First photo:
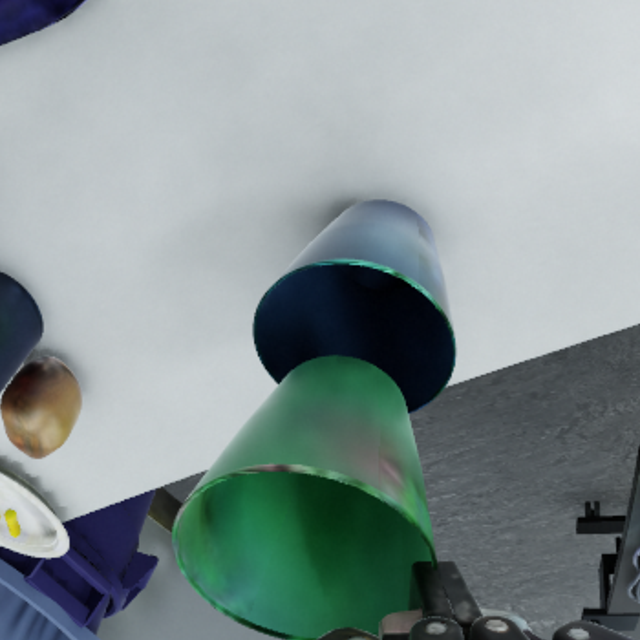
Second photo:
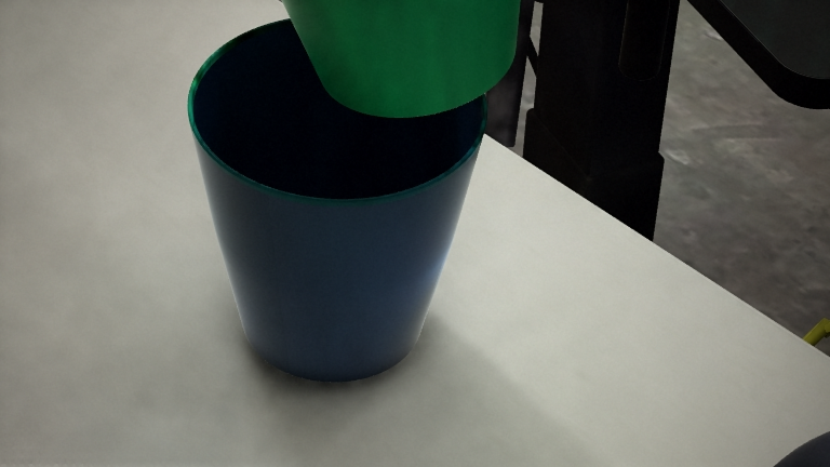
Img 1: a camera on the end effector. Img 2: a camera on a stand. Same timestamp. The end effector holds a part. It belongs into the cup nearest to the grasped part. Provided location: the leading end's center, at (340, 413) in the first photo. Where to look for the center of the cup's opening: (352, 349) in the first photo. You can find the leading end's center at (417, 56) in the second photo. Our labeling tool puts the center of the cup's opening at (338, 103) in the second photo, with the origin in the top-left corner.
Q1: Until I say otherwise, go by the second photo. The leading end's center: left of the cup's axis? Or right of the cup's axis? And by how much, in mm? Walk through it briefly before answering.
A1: Leading end at (417, 56), cup at (338, 103)
Gap along the axis ≈ 15.0 mm
Pushed straight in, it lands at (414, 101)
Its miss has a component of 76.2 px right
Scale that way ≈ 3.78 px/mm
Offset = 76.2 / 3.78 = 20.2 mm
=> Right, 20.2 mm
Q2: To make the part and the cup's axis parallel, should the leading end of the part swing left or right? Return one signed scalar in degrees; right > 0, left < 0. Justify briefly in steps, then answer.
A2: Leading end at (417, 56)
10 mm back along its center line: (411, 25)
If it were straight, that would be at (419, 25)
The difference has a component of 7.5 px left
At about 3.88 px/mm, that's 7.5 / 3.88 = 1.9 mm
Its tail end leans asin(1.9 / 10) = 11° that way, so its leading end points right
=> -11
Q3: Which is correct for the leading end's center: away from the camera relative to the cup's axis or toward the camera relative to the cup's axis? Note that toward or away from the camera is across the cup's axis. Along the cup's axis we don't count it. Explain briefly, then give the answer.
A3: The second photo: leading end at (417, 56), cup at (338, 103)
The first photo: leading end at (340, 413), cup at (352, 349)
Let g be the gap along the axis, d the offset away from the second photo's camera, and s the offset to the right in the second photo
s ≈ 20.2 mm
In the second photo it looks 12.8 mm out along the axis: 0.78 g + 0.62 d - 0.01 s = 12.8
In the first photo it looks 2.1 mm across the axis (right is positive): 1.0 d = 2.1
Solving: g = 15.0 mm, d = 2.1 mm
=> Away
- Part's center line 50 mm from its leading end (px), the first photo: (320, 501)
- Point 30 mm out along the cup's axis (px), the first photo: (337, 404)
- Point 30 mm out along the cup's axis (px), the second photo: (341, 11)
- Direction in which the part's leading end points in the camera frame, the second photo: [0.15, 0.75, 0.64]
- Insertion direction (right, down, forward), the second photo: [-0.05, 0.74, 0.67]
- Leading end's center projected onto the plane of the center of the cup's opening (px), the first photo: (347, 386)
